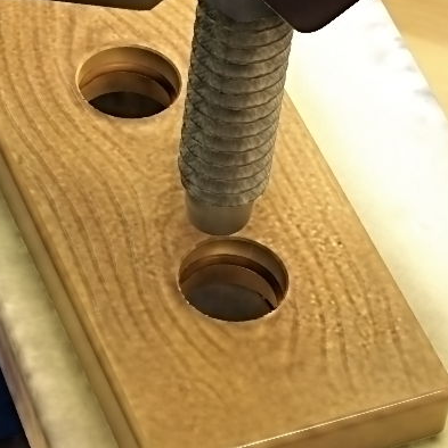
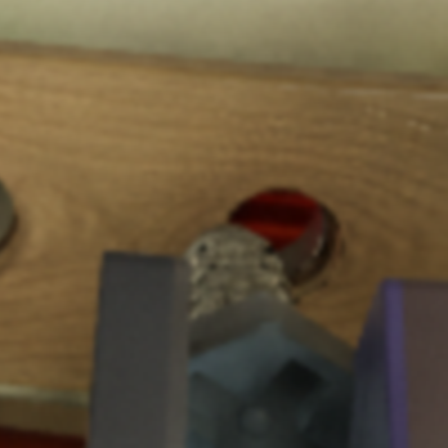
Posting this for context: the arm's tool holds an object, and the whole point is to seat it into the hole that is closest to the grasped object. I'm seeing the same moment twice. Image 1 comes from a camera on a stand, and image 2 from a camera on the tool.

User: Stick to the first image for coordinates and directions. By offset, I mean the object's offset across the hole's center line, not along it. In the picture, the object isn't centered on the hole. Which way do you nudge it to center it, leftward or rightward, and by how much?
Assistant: Rightward, 2.9 mm
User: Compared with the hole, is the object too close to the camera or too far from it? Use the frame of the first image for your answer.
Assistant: Too far
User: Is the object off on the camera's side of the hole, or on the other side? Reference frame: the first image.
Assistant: the other side
